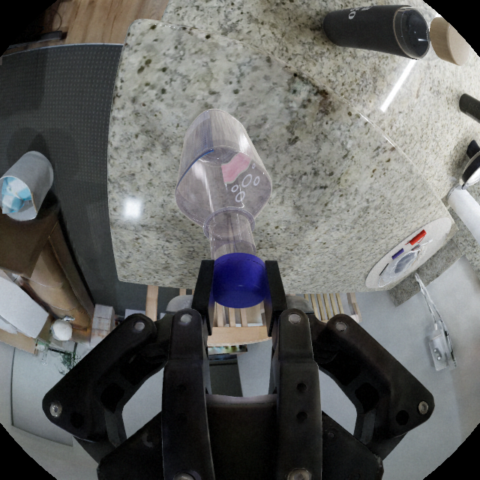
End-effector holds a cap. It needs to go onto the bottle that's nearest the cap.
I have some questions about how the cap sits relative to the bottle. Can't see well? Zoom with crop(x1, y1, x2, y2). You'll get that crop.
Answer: crop(190, 200, 310, 320)
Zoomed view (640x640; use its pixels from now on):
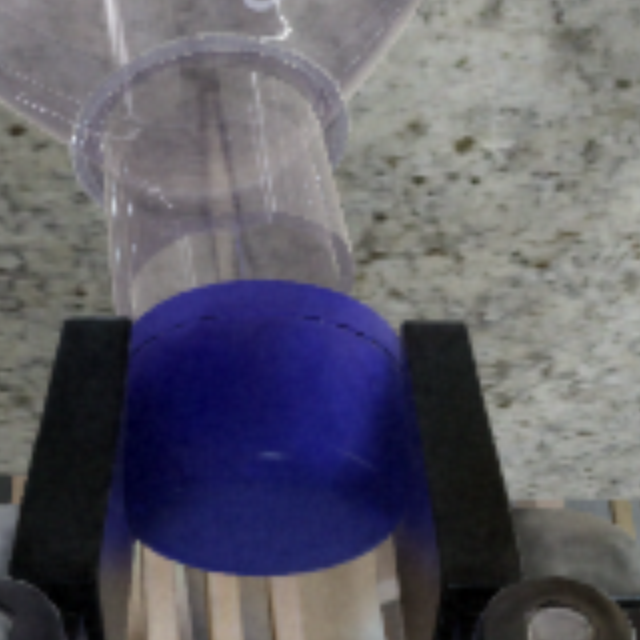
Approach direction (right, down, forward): [-0.15, -0.76, 0.64]
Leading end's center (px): [261, 361]
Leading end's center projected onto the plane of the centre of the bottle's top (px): [255, 328]
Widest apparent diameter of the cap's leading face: 281 px
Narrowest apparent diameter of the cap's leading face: 152 px
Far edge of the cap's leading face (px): [272, 430]
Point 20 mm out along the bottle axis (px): [264, 462]
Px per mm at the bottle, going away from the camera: 5.7

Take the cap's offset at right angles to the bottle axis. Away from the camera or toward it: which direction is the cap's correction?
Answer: Toward the camera.
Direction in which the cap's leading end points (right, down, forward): [0.00, -0.76, 0.65]
